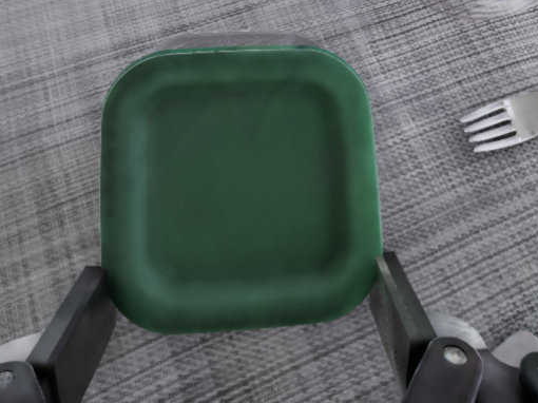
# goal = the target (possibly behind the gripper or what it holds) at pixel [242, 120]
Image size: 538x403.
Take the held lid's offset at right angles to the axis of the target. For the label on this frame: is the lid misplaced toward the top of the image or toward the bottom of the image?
Bottom

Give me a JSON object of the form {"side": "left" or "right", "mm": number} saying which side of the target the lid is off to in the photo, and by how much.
{"side": "right", "mm": 2.1}

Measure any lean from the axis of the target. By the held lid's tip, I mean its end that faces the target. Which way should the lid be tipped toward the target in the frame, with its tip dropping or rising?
dropping
